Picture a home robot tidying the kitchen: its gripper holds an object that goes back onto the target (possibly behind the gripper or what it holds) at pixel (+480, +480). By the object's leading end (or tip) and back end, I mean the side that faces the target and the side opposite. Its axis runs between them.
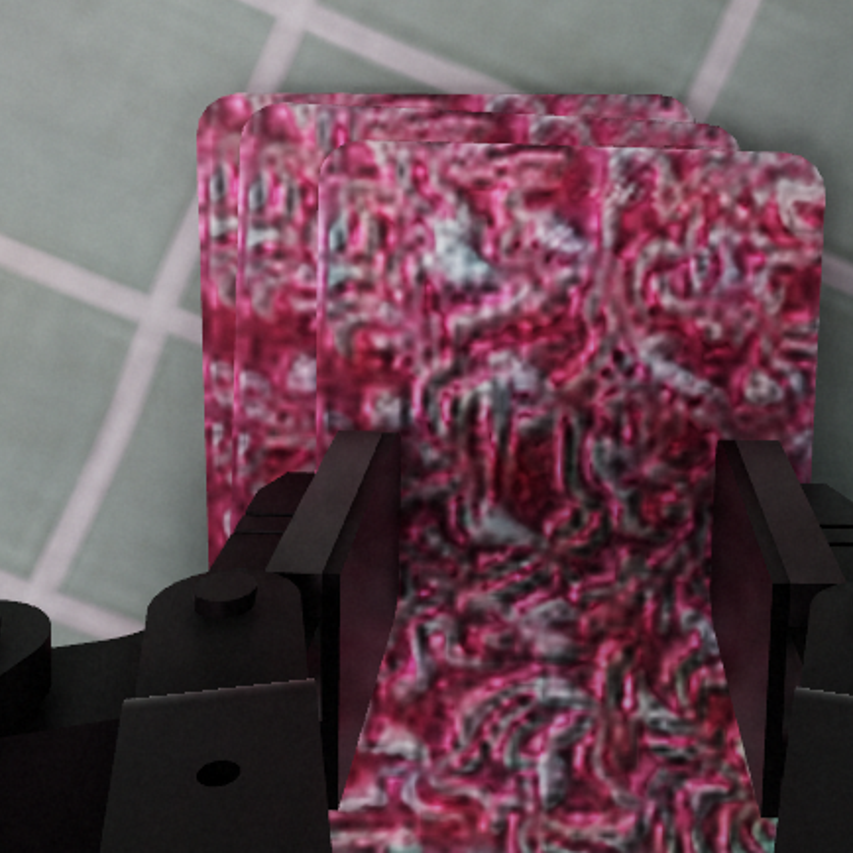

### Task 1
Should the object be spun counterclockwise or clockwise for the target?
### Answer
Clockwise

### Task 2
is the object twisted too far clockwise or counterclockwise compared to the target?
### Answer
counterclockwise

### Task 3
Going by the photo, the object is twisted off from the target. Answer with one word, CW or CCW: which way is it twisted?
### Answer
CCW

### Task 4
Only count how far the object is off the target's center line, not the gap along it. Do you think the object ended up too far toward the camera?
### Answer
No
